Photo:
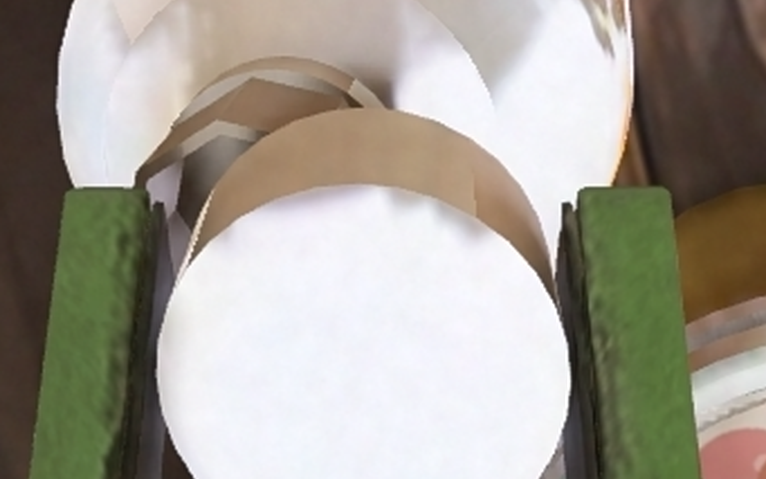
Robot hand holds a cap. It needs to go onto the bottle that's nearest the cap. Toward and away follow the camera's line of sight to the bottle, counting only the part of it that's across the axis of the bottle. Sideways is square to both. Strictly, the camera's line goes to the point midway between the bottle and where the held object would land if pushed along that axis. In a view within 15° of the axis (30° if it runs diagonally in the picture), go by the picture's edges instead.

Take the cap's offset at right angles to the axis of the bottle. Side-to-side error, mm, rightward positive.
12.1 mm
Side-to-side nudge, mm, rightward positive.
-12.1 mm
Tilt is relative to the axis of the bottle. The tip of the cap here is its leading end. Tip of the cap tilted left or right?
Left
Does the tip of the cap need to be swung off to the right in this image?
Yes.
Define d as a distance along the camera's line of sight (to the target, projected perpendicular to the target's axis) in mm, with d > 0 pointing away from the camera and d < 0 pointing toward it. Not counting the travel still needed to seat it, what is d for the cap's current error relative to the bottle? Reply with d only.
-10.3
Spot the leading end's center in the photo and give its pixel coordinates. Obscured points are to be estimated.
(369, 279)
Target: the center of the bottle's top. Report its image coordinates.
(245, 248)
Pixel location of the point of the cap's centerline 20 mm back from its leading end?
(360, 388)
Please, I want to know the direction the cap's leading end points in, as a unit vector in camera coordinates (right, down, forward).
[0.08, -0.22, 0.97]
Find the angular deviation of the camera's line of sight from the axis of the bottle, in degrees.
24.6 deg
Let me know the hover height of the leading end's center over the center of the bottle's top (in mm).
16.4 mm
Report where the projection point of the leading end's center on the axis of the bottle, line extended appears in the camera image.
(207, 312)
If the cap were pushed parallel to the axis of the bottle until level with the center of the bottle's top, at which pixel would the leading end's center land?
(391, 217)
